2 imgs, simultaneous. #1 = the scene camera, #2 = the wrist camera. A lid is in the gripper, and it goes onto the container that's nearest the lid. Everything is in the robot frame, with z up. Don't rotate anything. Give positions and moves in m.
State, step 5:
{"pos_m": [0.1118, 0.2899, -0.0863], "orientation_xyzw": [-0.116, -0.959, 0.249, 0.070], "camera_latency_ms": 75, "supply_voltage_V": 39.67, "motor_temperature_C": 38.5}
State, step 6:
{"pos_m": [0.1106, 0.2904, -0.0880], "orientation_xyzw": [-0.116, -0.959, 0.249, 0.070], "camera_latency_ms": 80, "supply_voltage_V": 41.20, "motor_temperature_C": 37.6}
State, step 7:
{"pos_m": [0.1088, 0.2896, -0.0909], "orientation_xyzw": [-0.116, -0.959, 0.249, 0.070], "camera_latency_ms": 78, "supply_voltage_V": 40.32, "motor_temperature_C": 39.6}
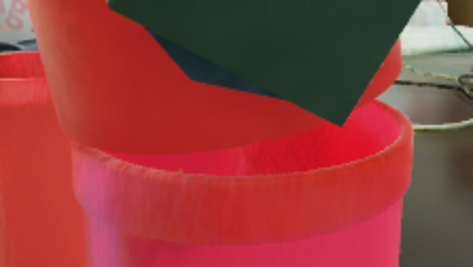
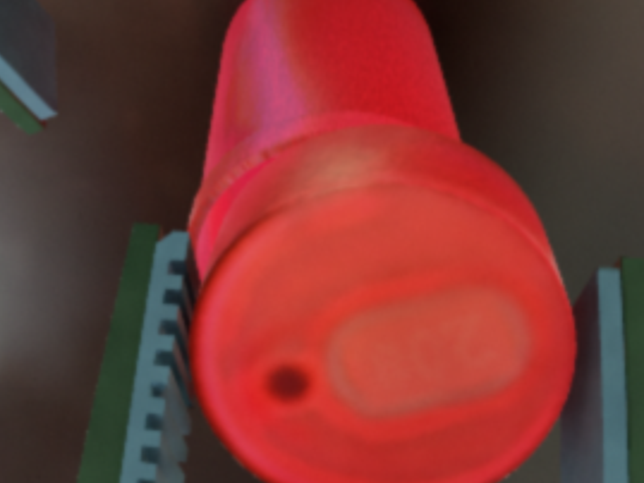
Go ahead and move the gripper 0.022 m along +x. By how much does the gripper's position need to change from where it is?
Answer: [0.0220, 0.0000, 0.0000]
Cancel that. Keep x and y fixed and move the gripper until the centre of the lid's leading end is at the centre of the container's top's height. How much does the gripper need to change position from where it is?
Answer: [0.0000, 0.0000, -0.0054]
